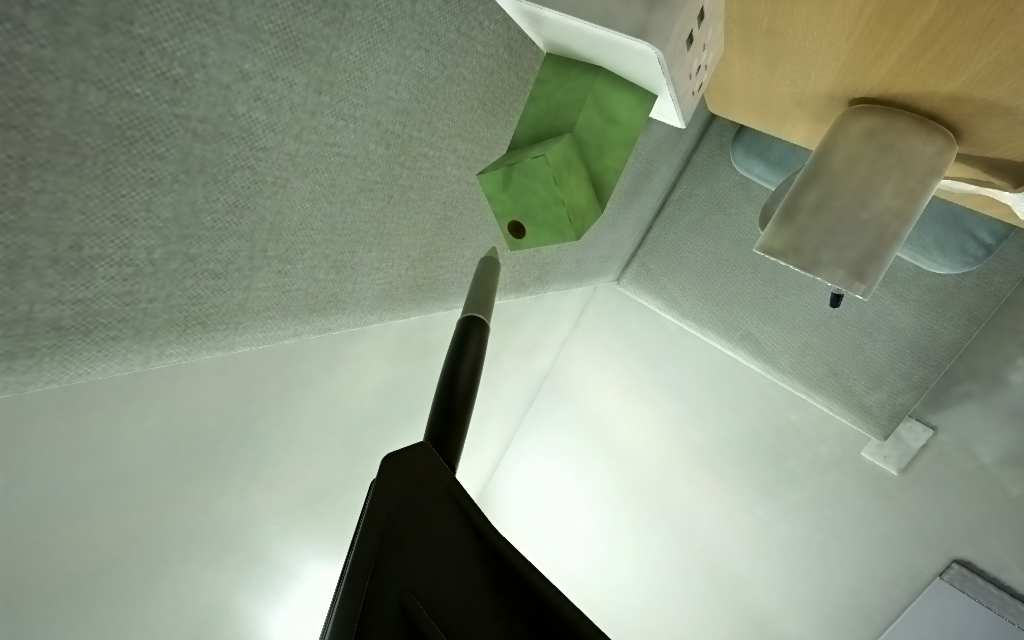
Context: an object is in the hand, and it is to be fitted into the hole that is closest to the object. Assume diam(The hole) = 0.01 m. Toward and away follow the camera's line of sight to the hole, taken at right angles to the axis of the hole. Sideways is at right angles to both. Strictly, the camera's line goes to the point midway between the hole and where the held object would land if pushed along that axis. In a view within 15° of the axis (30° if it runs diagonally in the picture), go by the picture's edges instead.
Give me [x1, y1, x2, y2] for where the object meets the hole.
[420, 160, 560, 300]
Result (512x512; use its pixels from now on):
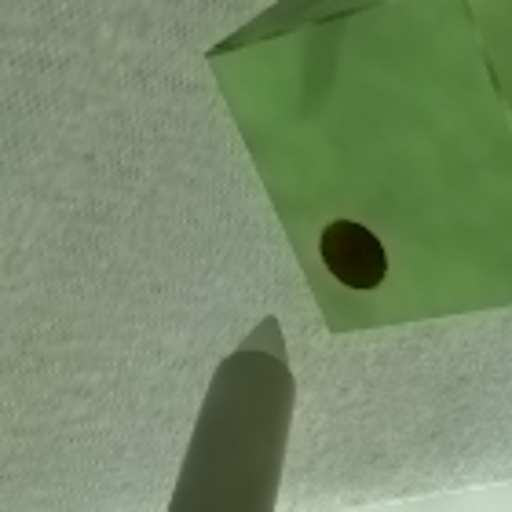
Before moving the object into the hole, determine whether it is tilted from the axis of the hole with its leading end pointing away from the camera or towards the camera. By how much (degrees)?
away, 24°
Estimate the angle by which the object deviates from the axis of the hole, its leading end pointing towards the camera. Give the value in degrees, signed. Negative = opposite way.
-24
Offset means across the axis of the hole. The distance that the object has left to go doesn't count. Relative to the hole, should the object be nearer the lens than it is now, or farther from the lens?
Nearer
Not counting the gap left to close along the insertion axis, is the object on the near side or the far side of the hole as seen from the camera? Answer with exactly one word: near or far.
far
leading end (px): (270, 322)
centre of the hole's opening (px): (353, 255)
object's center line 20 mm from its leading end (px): (252, 393)
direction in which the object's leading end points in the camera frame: [0.08, -0.53, 0.84]
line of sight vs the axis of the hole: 43°
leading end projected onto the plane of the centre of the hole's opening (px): (338, 260)
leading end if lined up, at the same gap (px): (286, 317)
